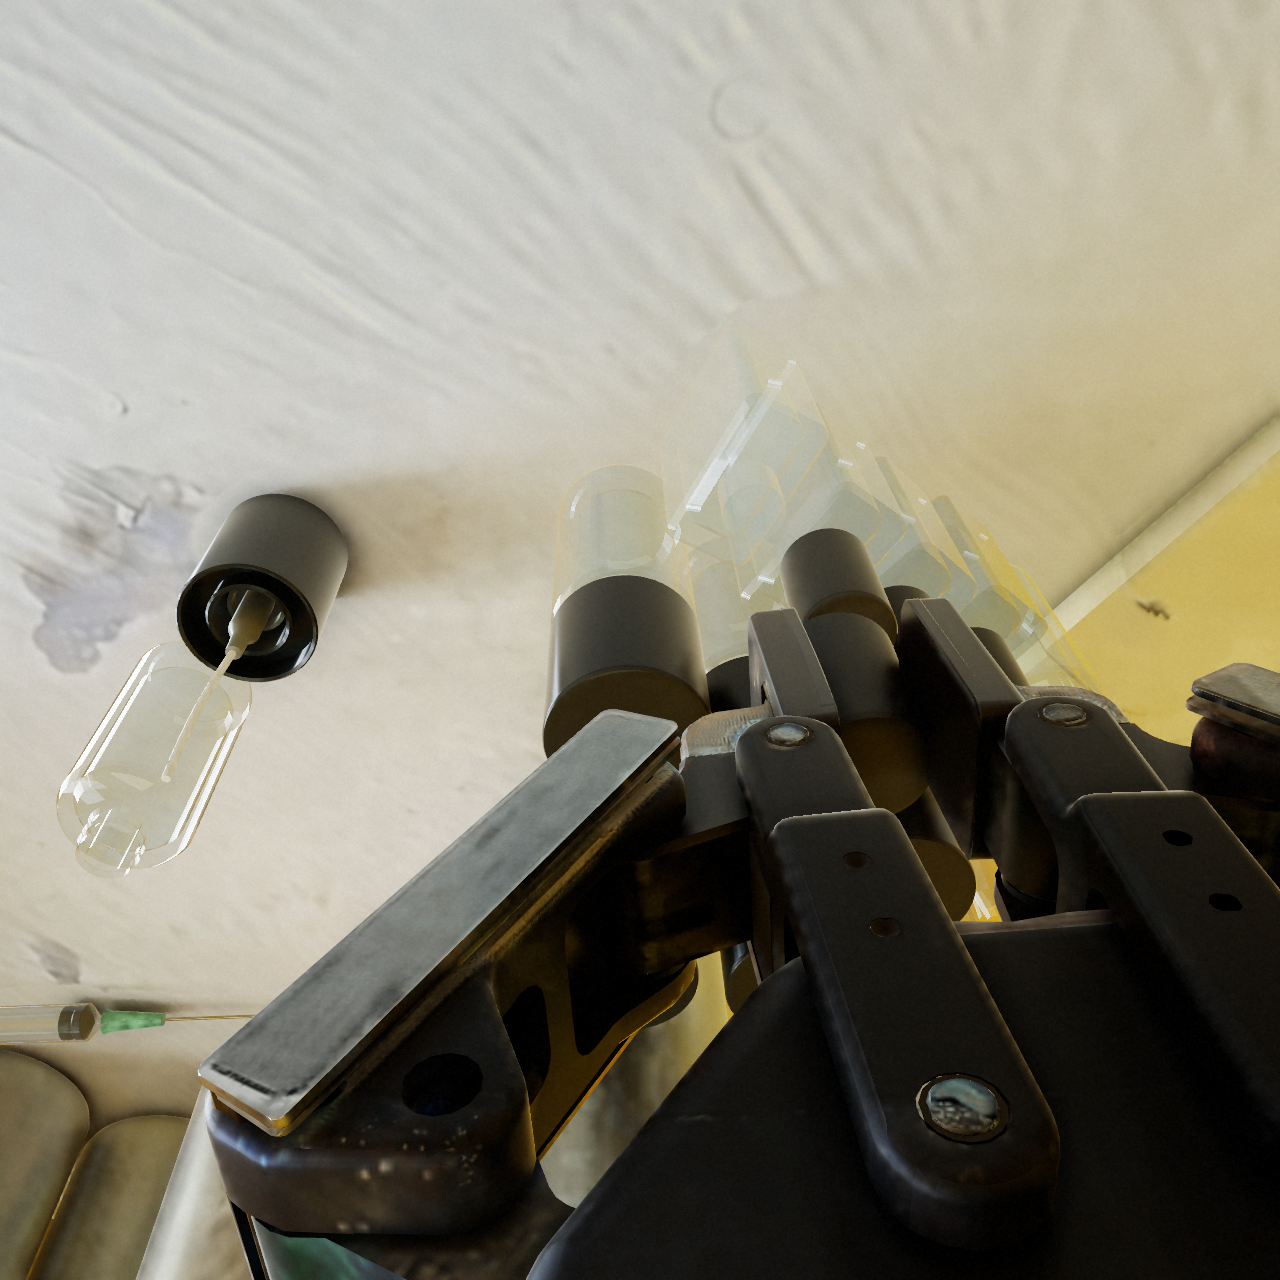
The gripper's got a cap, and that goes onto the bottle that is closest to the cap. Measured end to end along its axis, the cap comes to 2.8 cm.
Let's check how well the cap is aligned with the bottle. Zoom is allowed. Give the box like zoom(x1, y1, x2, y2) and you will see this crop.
zoom(530, 380, 1020, 870)
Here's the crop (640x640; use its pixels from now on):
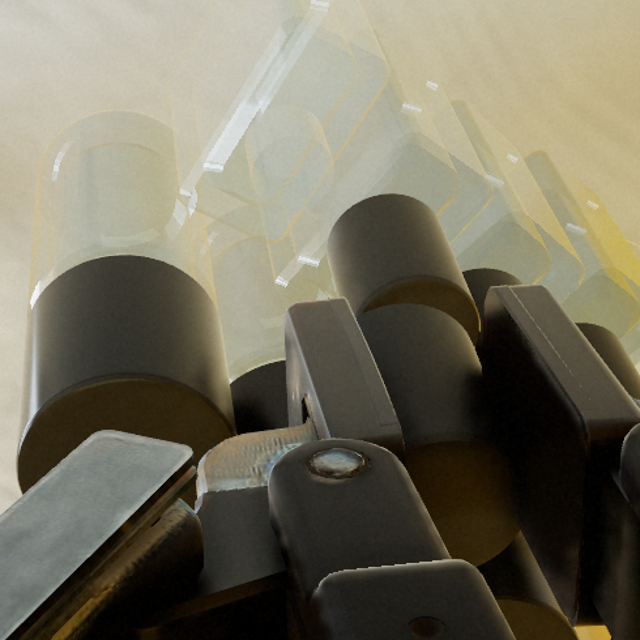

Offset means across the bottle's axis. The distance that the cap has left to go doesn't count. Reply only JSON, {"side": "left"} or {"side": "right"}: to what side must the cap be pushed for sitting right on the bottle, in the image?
{"side": "left"}

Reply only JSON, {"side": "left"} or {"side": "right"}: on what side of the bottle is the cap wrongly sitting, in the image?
{"side": "right"}

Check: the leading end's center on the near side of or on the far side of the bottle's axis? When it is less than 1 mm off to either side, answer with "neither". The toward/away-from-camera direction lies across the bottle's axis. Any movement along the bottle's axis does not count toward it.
far side

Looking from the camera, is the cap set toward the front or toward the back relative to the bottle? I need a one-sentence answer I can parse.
It is set toward the back.

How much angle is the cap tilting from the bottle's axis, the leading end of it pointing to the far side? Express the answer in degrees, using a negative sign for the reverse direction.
0

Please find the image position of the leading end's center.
[397, 370]

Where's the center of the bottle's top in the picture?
[293, 174]

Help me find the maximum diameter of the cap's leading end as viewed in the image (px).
158 px

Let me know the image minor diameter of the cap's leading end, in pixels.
127 px

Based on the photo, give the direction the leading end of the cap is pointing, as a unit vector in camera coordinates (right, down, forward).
[-0.04, -0.54, 0.84]

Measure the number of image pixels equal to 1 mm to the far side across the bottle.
6.0

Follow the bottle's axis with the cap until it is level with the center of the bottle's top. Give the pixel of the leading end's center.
[340, 191]
